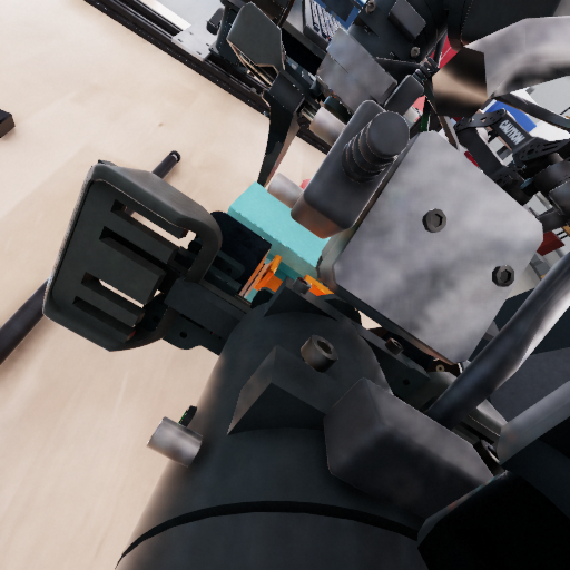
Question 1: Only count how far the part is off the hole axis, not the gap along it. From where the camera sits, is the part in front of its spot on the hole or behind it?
in front

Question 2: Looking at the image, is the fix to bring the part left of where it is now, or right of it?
The fix is to bring it left.

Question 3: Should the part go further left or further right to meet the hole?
left

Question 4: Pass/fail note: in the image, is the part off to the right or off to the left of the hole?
Off to the right
